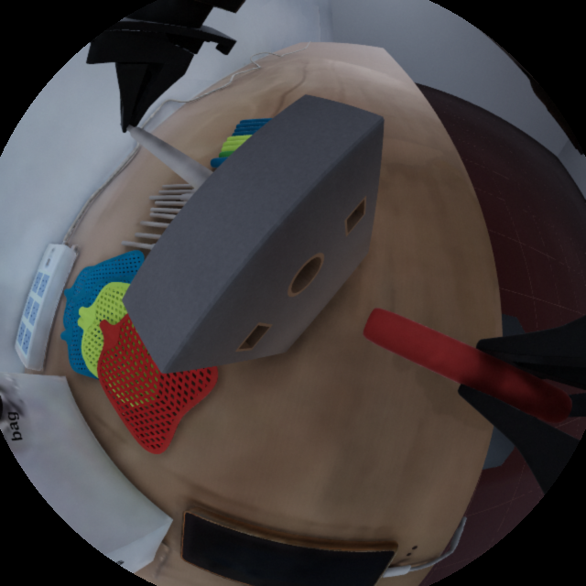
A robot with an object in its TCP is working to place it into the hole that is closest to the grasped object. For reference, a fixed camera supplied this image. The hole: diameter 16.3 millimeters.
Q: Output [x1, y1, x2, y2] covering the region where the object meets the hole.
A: [260, 190, 510, 440]
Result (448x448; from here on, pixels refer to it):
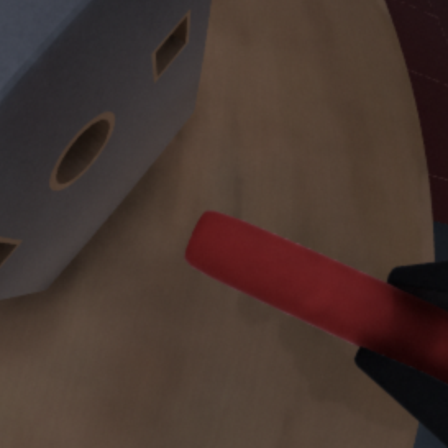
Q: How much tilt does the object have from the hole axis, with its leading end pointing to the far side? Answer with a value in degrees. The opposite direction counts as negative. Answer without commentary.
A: 10
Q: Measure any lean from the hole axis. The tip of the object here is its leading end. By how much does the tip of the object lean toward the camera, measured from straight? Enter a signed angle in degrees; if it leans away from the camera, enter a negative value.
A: -10°
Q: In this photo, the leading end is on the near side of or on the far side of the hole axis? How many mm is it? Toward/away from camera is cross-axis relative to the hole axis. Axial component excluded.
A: far side, 6.0 mm
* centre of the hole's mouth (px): (83, 152)
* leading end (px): (195, 235)
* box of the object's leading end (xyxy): [182, 208, 207, 261]
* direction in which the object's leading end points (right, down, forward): [-0.80, -0.36, 0.48]
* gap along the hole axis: 27.8 mm
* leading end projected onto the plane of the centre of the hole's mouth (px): (94, 153)
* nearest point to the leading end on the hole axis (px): (191, 240)
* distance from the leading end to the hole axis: 6.1 mm
